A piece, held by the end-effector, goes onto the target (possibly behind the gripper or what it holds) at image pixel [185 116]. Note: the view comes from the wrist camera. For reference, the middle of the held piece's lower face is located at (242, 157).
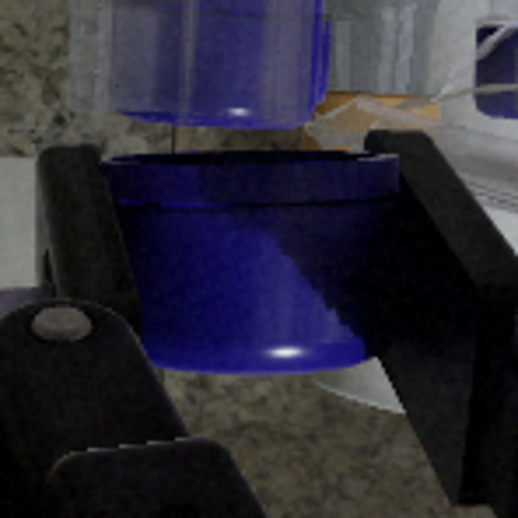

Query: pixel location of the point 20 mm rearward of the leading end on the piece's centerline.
(247, 353)

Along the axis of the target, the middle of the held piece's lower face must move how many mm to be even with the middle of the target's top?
3.5 mm

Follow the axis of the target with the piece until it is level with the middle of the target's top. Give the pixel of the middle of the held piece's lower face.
(244, 122)

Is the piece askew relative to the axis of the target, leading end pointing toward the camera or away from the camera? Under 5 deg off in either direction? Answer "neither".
neither

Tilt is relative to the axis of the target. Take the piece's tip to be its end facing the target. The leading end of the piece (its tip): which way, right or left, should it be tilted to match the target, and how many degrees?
Right, 4°

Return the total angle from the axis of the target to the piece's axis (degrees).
4 deg
